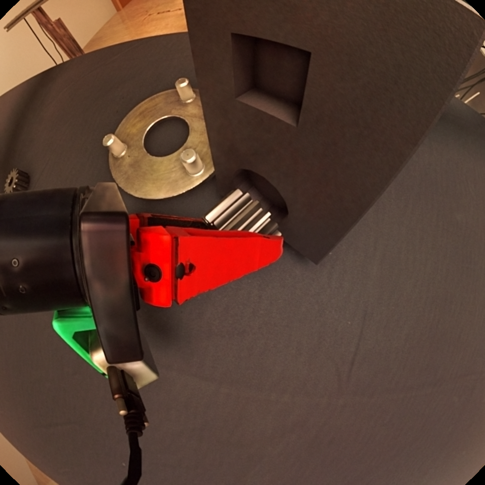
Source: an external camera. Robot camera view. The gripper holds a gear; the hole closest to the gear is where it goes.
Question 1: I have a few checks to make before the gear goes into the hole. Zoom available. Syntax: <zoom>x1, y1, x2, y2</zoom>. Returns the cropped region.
<zoom>190, 120, 320, 250</zoom>
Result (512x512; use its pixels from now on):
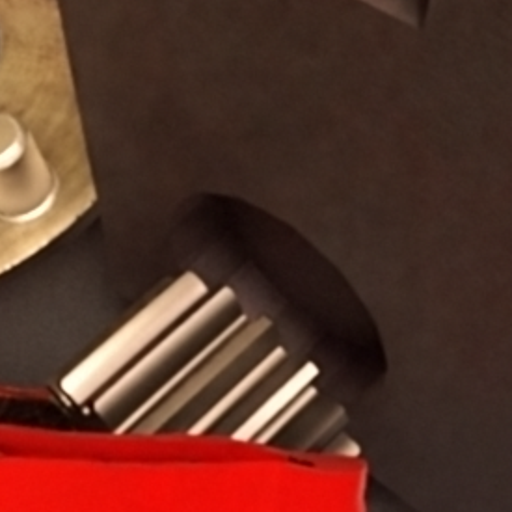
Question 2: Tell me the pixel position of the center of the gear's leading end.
[258, 378]
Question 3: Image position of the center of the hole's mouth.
[272, 303]
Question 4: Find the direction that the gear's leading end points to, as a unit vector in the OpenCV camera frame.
[0.70, -0.68, 0.21]
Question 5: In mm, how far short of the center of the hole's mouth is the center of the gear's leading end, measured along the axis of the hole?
9.3 mm
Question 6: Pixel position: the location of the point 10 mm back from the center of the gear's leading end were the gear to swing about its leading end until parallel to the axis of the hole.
[217, 422]
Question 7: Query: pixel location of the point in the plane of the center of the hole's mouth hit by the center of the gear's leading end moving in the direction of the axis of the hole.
[294, 339]
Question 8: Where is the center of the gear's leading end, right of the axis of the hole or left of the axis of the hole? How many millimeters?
6.3 mm right
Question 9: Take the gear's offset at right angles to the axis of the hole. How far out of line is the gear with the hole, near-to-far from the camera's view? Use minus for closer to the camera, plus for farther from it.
+3.8 mm
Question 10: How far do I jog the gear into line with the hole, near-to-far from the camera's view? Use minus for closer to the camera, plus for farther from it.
-3.8 mm
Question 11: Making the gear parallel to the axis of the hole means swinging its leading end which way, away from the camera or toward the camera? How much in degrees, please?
3.2 degrees away
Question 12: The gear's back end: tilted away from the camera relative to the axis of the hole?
Yes
